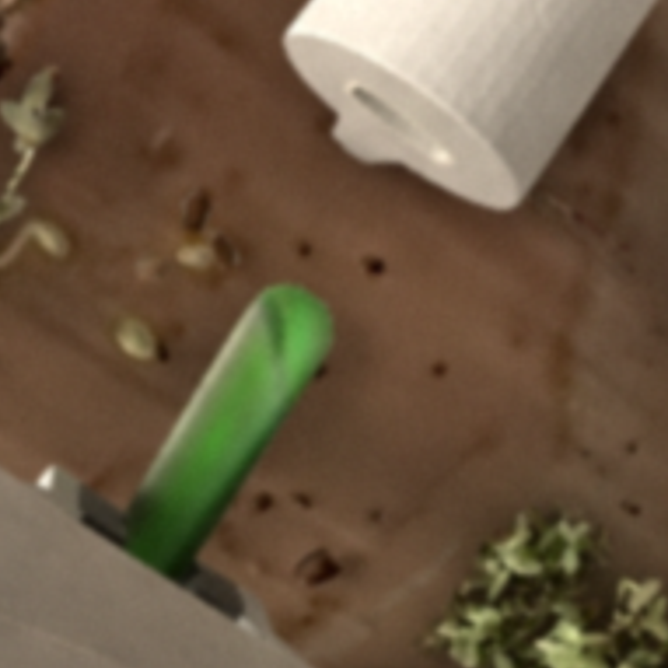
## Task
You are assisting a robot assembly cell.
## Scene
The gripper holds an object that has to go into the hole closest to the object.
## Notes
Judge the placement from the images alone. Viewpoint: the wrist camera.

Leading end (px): x=310, y=295
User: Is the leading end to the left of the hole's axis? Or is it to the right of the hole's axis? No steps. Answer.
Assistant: Right
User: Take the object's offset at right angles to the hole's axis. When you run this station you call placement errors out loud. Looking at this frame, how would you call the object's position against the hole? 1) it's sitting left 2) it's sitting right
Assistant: 2
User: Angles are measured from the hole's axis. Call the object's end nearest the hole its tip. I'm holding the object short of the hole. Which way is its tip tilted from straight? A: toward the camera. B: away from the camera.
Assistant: B
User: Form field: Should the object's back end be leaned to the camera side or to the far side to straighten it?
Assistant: The back end should be leaned 9° to the far side.
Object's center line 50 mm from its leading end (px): x=148, y=543
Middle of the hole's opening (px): x=399, y=123
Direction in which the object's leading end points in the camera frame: [0.54, -0.83, 0.15]
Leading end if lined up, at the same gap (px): x=286, y=278
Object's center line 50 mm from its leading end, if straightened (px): x=139, y=527
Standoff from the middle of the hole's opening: 33.9 mm
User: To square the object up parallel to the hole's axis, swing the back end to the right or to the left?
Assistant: Left
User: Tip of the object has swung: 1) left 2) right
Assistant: 1
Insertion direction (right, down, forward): [0.59, -0.81, 0.00]
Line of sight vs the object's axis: 79 degrees
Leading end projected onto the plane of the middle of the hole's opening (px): x=423, y=138
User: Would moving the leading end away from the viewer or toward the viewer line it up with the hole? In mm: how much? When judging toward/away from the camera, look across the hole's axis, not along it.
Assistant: Can't tell exactly from this view: probably between 6.0 mm toward and 5.0 mm away. I'd look again from closer, or from another side.
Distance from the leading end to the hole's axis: 5.4 mm
